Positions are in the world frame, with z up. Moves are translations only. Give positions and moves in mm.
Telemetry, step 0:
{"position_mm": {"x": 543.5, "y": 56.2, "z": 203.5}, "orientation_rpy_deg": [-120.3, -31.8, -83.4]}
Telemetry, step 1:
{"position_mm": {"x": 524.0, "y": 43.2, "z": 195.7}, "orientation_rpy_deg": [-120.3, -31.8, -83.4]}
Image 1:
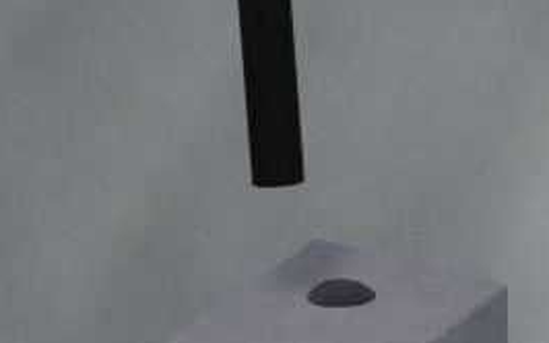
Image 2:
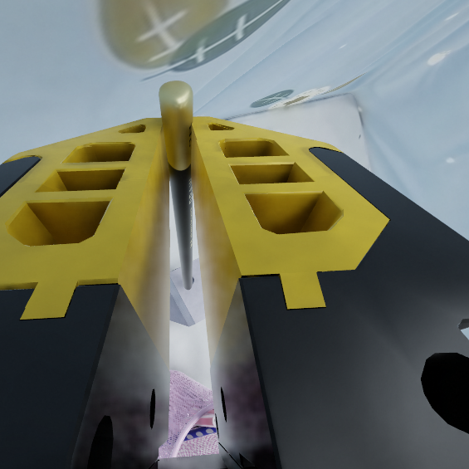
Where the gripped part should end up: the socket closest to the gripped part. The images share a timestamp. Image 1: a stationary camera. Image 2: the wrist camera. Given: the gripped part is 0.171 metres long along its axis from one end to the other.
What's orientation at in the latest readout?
[-120.3, -31.8, -83.4]

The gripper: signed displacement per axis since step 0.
{"x": -19.5, "y": -13.0, "z": -7.8}

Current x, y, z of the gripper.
{"x": 524.0, "y": 43.2, "z": 195.7}
